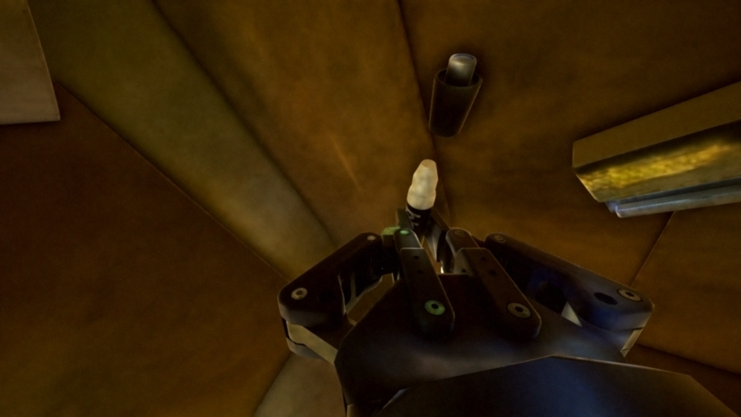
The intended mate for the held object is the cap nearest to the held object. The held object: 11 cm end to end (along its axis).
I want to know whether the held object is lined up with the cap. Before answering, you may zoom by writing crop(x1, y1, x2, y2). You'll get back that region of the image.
crop(370, 110, 500, 240)
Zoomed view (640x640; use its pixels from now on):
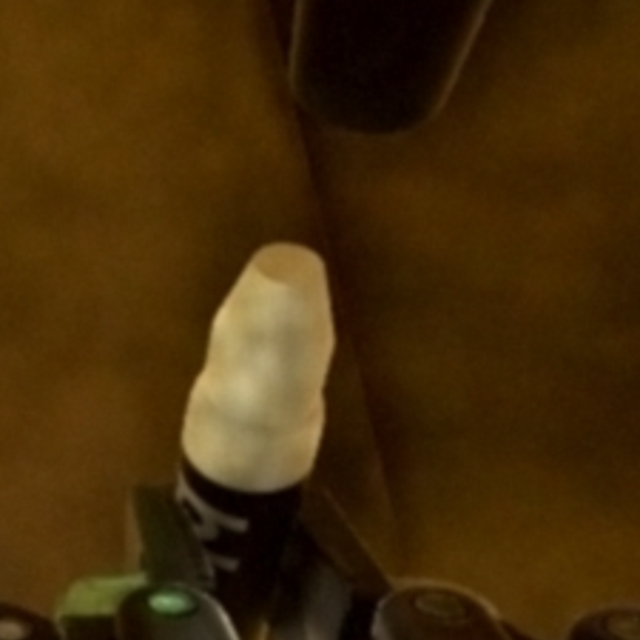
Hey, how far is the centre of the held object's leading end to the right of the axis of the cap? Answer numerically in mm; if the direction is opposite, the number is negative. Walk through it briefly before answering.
Leading end at (288, 263), cap at (366, 86)
Gap along the axis ≈ 21.4 mm
Pushed straight in, it lands at (329, 98)
Its miss has a component of 31.9 px to the left
Scale that way ≈ 10.32 px/mm
Offset = 31.9 / 10.32 = 3.1 mm
Answer: -3.1
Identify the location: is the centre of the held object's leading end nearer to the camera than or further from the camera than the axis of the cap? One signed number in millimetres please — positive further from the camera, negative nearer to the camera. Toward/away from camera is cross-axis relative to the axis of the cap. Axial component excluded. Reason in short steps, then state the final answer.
Leading end at (288, 263), cap at (366, 86)
Gap along the axis ≈ 21.4 mm
Pushed straight in, it lands at (329, 98)
Its miss has a component of 18.4 px nearer to the camera
Scale that way ≈ 5.86 px/mm
Offset = 18.4 / 5.86 = 3.1 mm
Answer: -3.1
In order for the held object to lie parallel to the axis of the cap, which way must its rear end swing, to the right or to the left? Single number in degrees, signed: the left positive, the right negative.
1
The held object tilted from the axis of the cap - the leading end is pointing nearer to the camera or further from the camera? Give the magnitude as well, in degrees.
Further, 6 degrees
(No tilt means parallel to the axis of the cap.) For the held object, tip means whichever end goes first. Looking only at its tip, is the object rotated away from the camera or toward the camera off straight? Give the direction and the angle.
Away from the camera, 6°
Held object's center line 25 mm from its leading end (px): (252, 424)
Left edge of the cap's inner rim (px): (292, 73)
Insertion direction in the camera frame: [-0.01, -0.60, -0.80]
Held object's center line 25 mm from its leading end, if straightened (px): (252, 408)
